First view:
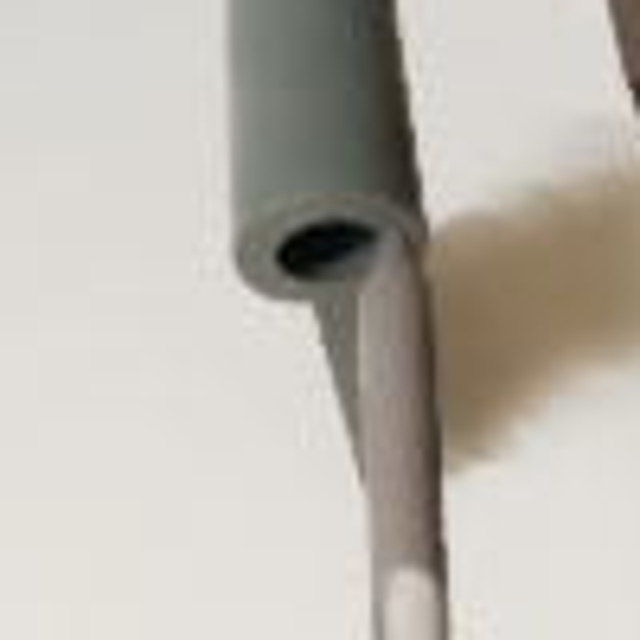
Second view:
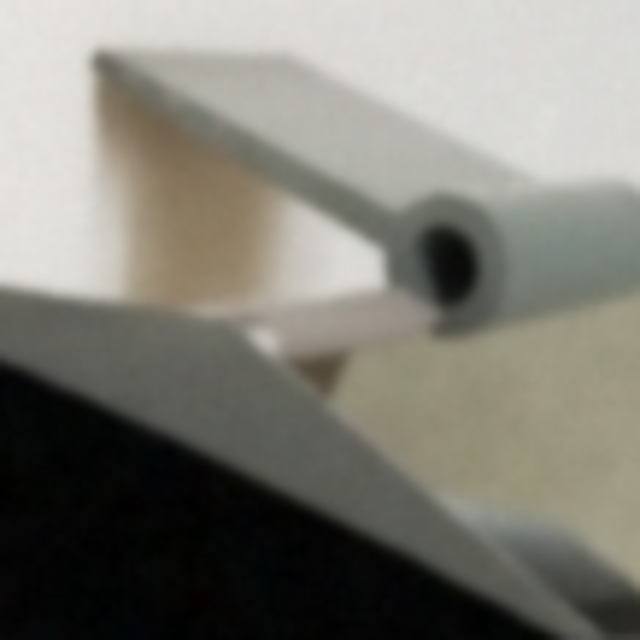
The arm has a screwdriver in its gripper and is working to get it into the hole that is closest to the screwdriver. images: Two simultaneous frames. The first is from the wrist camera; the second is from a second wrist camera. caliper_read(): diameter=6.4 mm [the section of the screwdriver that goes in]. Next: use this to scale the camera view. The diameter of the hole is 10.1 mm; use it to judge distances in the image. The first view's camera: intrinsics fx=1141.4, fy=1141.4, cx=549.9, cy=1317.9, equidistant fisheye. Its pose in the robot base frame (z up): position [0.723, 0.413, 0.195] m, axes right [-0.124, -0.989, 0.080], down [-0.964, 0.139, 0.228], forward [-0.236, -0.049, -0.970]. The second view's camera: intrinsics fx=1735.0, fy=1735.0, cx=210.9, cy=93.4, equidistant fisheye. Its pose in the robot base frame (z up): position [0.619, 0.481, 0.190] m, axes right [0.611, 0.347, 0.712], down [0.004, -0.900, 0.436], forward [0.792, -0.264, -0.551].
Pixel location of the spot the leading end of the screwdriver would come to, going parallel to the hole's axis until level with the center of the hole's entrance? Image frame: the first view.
(394, 234)

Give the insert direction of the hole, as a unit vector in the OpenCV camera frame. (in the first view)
[-0.12, -0.96, -0.24]

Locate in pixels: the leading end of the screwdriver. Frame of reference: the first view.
(394, 235)

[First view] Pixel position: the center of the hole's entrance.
(330, 252)

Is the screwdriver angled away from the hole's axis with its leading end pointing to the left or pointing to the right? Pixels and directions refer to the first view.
right

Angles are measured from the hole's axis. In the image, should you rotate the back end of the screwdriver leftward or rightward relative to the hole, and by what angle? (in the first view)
Rightward, 3.2°

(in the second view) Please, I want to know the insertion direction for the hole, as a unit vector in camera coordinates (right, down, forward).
[0.61, 0.00, 0.79]

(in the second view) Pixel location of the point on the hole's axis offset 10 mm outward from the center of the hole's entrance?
(401, 272)

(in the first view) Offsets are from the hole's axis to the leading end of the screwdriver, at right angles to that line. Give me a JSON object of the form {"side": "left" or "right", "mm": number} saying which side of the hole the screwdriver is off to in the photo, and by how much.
{"side": "right", "mm": 5.9}

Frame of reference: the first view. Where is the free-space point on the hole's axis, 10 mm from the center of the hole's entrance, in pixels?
(337, 327)

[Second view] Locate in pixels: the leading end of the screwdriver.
(434, 314)

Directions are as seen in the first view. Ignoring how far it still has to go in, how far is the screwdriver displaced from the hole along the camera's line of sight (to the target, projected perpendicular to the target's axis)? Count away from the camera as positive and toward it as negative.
-1.6 mm

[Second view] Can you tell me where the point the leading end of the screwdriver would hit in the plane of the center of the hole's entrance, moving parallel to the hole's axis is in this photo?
(435, 313)

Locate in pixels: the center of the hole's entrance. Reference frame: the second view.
(443, 265)

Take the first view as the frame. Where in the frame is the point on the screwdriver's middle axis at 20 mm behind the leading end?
(400, 395)

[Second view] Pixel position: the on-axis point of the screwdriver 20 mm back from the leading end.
(349, 323)
